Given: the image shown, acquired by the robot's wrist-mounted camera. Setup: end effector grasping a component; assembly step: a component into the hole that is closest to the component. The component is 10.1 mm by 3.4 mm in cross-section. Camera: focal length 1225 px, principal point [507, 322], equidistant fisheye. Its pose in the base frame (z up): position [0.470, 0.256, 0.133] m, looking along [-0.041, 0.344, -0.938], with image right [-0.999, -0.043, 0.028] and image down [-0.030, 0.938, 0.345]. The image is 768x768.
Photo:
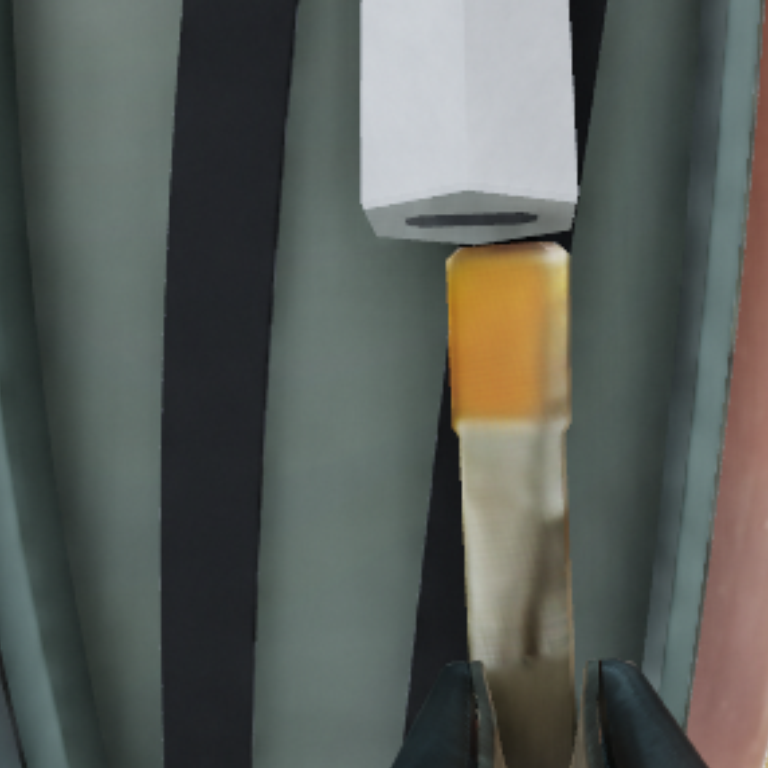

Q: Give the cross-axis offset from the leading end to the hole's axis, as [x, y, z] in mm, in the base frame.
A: [2.9, -0.1, 0.5]
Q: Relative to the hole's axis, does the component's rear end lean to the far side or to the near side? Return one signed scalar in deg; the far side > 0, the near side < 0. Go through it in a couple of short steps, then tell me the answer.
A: If it were straight, the component would be seen about 78° from end-on
It's seen about 84° from end-on
Its rear end leans 84 - 78 = 6° to the far side, so its leading end points to the near side
So: 6
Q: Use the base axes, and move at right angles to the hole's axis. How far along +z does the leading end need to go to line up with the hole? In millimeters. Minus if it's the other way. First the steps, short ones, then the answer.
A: Move right ≈ -2.9 mm, along [-1.00, -0.07, 0.01]
Move to the far side ≈ -0.5 mm, along [-0.04, 0.48, -0.88]
z: -2.9 × 0.01 + -0.5 × -0.88 = 0.4 mm
So: 0.4
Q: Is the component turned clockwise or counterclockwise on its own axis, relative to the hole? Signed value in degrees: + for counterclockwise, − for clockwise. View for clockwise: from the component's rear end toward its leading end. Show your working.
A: Across its leading end, its midline runs from [449, 250] to [567, 242]
Matched to the hole, that would run from [446, 248] to [568, 244]
So it's rolled about 16° counterclockwise
So: 16
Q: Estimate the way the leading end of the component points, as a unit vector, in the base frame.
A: [0.07, -0.92, -0.39]
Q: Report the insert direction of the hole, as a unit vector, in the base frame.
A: [0.06, -0.87, -0.48]
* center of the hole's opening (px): [471, 220]
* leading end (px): [507, 246]
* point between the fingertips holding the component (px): [528, 726]
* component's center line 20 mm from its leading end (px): [516, 491]
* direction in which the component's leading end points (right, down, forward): [-0.04, -1.00, 0.05]
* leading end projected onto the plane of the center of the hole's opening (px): [506, 220]
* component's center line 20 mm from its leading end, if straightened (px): [515, 492]
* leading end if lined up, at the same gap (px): [472, 246]
